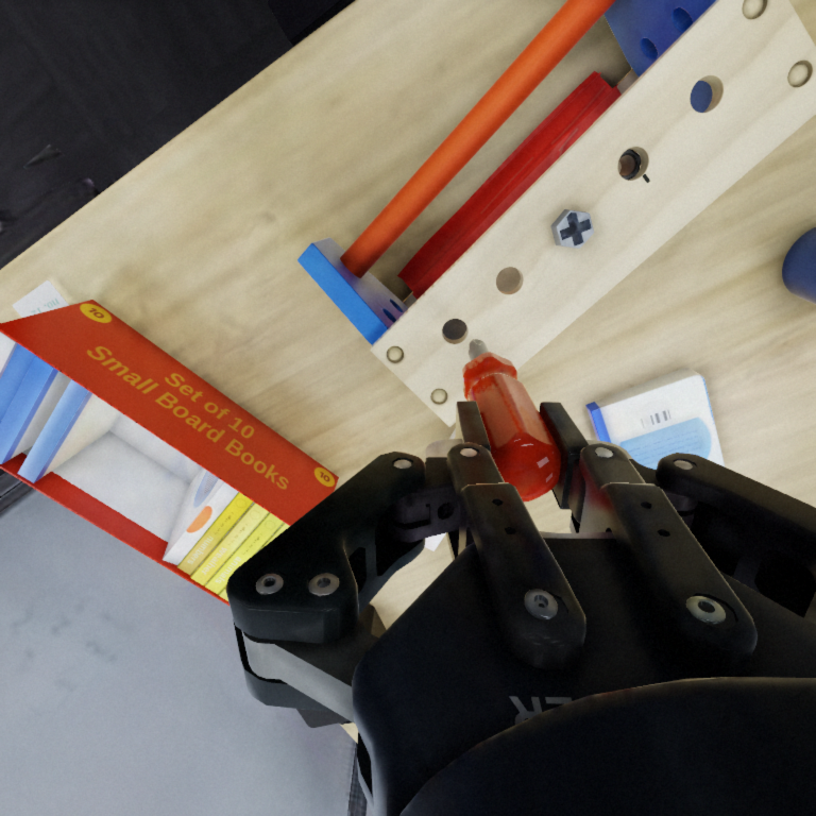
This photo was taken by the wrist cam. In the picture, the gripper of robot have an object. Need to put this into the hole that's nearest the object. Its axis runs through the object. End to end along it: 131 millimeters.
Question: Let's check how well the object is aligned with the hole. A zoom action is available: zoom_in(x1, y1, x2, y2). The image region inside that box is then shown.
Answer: zoom_in(420, 280, 530, 390)
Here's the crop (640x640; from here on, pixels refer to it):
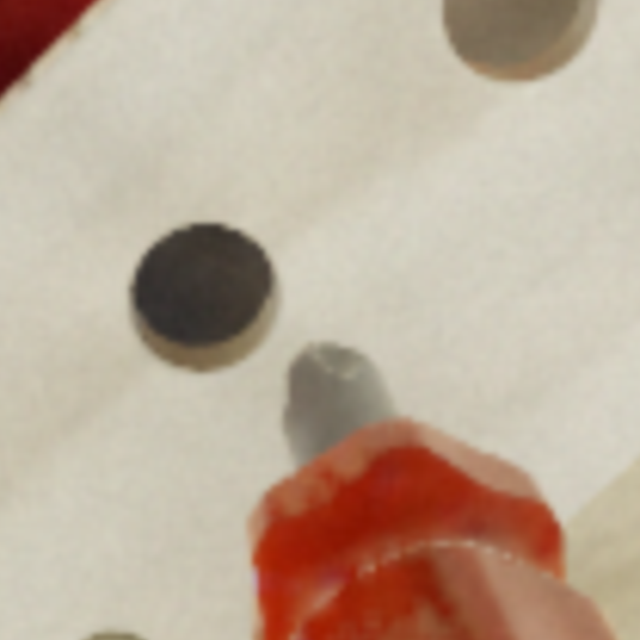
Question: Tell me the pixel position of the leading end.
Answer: [317, 361]
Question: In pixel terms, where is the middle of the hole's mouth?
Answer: [205, 298]
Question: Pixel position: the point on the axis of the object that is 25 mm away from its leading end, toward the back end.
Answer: [350, 449]
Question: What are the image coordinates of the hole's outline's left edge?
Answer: [130, 297]
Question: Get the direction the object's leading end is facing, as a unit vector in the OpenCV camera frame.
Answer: [0.01, -0.44, 0.90]
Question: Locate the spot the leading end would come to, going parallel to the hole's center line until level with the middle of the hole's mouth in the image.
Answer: [309, 337]
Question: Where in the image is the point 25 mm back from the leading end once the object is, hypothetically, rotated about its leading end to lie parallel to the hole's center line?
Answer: [341, 437]
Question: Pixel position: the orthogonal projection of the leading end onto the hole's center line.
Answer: [209, 321]
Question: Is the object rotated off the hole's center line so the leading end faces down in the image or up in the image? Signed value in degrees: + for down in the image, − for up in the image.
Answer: -3
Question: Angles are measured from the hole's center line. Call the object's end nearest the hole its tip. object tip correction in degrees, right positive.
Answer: 2
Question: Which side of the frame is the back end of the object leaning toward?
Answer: Right
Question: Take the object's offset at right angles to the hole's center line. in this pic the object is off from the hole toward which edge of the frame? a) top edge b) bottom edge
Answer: b
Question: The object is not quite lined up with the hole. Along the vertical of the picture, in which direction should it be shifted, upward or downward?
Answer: Upward
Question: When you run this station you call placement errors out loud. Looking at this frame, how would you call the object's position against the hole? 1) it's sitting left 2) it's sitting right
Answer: 2
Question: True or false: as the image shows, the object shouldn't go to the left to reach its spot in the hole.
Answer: False
